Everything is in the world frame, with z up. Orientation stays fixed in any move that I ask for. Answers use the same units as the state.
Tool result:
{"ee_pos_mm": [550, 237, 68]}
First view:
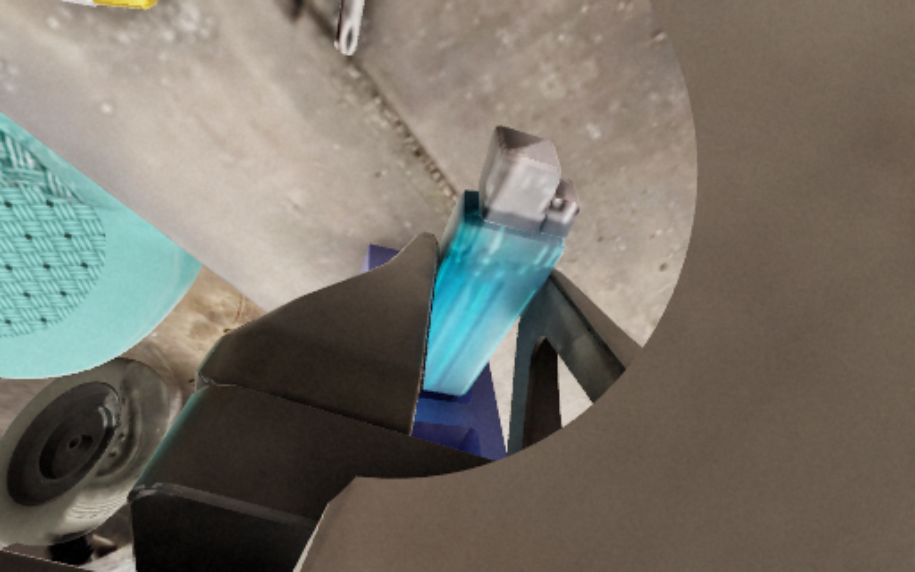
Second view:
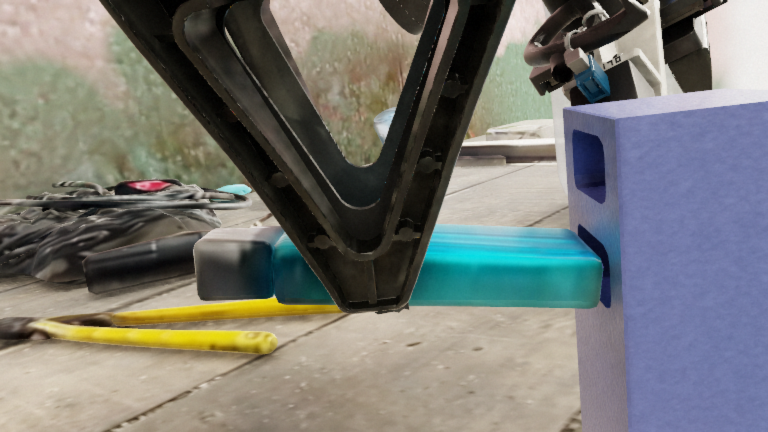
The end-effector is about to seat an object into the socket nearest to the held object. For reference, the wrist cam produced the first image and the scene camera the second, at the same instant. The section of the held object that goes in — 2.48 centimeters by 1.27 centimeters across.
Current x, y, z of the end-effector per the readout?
[550, 237, 68]
